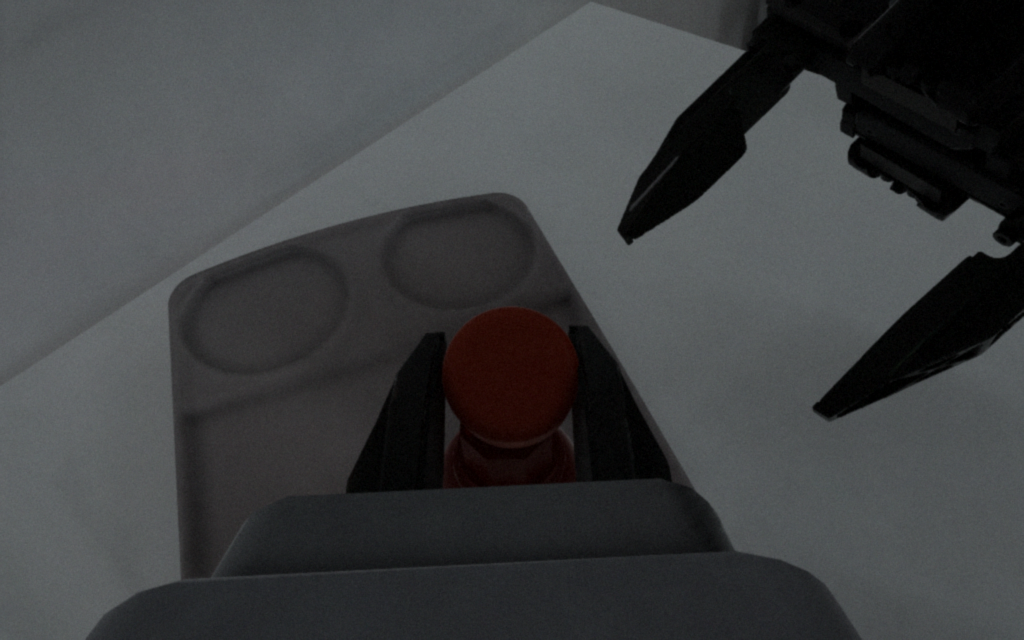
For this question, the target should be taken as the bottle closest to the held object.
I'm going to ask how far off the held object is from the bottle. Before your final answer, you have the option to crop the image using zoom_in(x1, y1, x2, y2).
zoom_in(420, 290, 640, 510)
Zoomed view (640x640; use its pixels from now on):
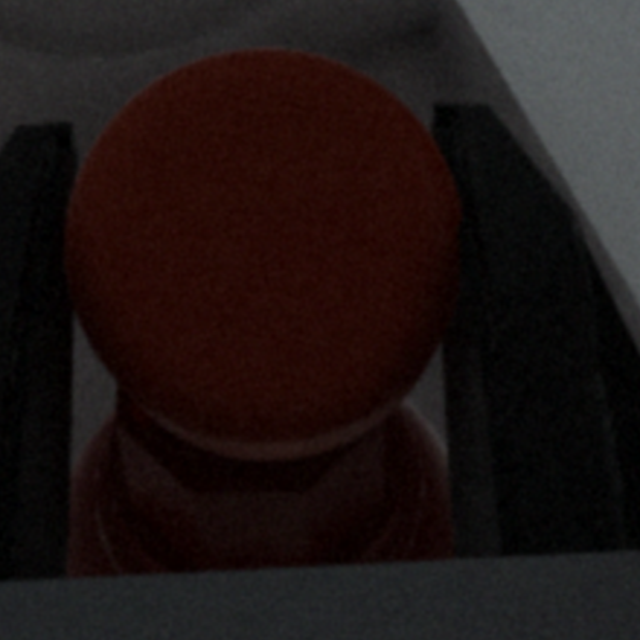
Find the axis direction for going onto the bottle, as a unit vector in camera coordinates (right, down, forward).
[0.03, 0.63, 0.78]
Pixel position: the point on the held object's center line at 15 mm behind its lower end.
[264, 246]
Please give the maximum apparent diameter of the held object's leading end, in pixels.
359
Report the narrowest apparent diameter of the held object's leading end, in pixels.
353
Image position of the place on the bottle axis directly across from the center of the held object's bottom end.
[246, 309]
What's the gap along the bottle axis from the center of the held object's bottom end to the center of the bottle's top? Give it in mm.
9.7 mm
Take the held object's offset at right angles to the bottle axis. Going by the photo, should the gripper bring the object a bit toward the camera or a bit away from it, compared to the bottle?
A bit toward the camera, 3.0 mm.
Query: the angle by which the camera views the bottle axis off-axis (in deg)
31
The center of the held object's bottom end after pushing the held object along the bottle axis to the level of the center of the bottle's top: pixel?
[272, 338]
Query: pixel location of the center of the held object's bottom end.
[268, 278]
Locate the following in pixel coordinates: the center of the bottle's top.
[251, 368]
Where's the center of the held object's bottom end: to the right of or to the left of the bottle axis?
right
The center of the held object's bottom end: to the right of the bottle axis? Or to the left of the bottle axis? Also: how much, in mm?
2.0 mm right
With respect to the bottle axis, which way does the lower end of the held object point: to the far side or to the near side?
far side
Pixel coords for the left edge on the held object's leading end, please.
[89, 291]
